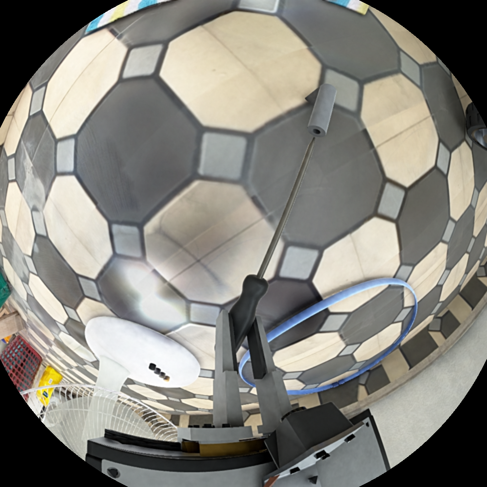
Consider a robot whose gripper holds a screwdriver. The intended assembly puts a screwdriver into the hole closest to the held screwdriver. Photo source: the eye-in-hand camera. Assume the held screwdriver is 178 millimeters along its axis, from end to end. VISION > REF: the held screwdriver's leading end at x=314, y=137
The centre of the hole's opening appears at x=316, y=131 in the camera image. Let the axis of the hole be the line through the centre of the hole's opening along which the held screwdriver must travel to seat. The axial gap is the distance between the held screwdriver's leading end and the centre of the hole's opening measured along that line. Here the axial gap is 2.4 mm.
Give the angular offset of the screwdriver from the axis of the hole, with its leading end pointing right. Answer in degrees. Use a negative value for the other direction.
1

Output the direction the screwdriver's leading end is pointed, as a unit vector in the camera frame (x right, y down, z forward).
[0.37, -0.92, -0.12]

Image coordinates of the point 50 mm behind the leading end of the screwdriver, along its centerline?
x=291, y=199

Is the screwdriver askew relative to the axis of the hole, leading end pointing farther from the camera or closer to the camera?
closer

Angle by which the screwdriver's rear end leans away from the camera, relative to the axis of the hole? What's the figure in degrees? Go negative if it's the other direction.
2

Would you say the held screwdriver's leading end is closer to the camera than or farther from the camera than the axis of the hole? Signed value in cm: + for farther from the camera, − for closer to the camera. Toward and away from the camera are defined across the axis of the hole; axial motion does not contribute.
0.5

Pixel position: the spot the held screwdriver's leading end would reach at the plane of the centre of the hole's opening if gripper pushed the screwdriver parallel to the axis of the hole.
x=315, y=135

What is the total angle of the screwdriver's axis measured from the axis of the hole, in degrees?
2°
